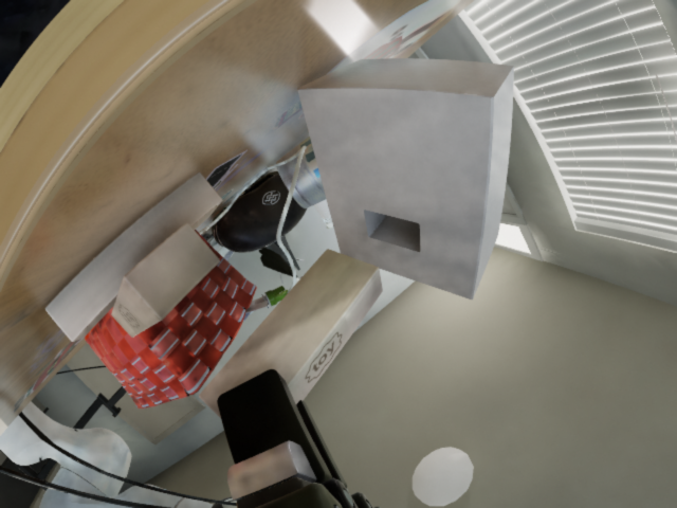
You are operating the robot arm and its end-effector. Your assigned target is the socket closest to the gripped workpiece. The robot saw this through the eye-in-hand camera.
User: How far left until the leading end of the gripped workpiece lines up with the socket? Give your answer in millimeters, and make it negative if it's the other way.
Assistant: -2.4

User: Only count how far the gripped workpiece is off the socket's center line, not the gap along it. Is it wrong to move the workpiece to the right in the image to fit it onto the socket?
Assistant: No

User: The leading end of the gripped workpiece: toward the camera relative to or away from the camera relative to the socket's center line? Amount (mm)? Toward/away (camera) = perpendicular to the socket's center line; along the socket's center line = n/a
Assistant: 9.0 mm away

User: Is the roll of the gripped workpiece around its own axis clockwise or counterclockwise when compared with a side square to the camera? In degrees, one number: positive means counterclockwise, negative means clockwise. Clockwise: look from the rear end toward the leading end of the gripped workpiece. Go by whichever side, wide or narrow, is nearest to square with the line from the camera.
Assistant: 32

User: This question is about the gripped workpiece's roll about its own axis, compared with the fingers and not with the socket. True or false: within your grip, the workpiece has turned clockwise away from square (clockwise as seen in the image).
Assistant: True

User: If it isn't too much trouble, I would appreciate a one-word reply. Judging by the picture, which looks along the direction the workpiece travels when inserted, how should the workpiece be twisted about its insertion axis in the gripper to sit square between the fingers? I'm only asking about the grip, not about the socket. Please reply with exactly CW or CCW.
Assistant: CCW

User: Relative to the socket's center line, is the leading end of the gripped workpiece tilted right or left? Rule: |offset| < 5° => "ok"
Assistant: ok

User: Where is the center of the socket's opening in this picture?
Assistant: (392, 230)

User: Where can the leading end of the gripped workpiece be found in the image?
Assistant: (355, 269)

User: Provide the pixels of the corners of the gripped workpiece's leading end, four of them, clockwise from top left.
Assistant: (327, 247), (379, 266), (383, 291), (334, 271)

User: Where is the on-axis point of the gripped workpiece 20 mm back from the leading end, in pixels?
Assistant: (326, 306)

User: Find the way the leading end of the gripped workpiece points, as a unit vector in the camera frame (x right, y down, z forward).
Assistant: [0.56, -0.66, 0.50]

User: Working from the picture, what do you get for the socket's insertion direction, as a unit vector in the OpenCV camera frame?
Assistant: [0.55, -0.65, 0.52]

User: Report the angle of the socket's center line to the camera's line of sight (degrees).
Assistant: 49

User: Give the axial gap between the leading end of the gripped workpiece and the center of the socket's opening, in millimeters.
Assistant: 19.9

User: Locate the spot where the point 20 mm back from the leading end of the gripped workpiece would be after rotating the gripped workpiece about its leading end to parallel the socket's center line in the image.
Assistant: (326, 305)

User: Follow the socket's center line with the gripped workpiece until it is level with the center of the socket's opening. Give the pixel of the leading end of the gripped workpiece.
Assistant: (379, 238)

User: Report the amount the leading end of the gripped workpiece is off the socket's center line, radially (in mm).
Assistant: 9.3
